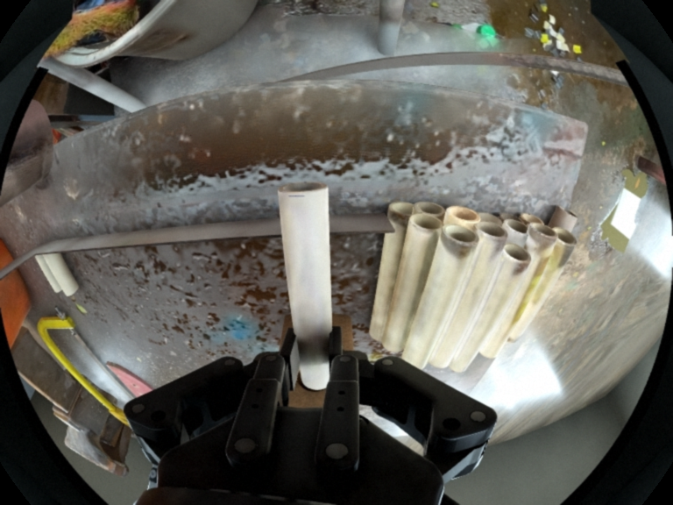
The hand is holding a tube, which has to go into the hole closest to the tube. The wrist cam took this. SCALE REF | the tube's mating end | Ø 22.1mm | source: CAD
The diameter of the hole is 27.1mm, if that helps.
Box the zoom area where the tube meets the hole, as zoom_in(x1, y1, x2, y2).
zoom_in(230, 290, 410, 470)
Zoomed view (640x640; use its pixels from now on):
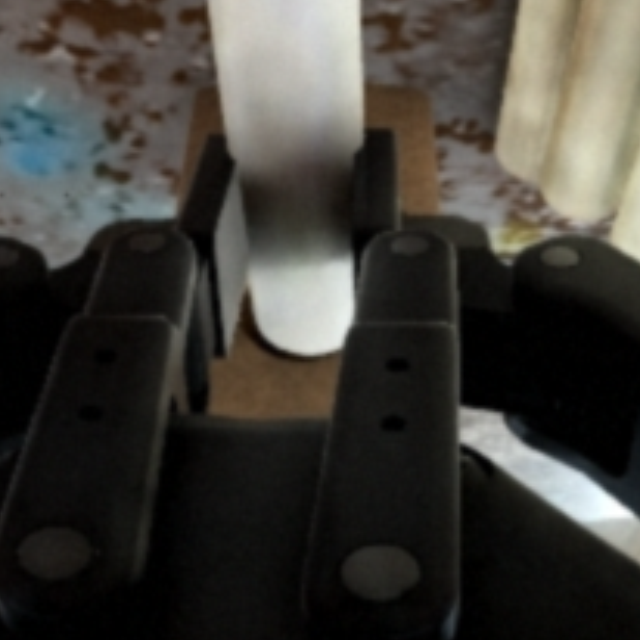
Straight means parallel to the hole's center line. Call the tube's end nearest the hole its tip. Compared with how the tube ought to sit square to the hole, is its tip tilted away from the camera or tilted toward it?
Toward it
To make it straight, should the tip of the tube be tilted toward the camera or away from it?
The tip should be tilted 21° away from the camera.
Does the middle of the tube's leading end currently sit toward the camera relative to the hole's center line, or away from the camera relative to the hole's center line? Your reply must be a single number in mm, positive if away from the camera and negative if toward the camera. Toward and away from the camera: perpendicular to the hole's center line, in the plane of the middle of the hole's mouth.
-5
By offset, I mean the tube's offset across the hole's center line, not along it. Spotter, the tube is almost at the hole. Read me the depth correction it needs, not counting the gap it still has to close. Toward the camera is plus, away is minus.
-5 mm
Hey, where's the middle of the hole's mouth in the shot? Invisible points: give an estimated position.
(301, 298)
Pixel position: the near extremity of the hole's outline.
(307, 361)
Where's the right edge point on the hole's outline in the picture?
(368, 291)
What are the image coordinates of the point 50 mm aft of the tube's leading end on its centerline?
(293, 116)
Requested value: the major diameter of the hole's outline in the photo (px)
134 px
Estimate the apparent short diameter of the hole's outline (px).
123 px
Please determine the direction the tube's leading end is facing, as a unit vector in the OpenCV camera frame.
[0.02, 0.90, 0.43]
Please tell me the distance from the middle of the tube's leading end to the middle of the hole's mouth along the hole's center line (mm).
8 mm
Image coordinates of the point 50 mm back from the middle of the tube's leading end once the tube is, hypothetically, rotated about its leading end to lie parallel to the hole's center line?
(304, 210)
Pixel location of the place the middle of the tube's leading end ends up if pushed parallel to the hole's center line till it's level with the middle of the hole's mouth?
(313, 322)
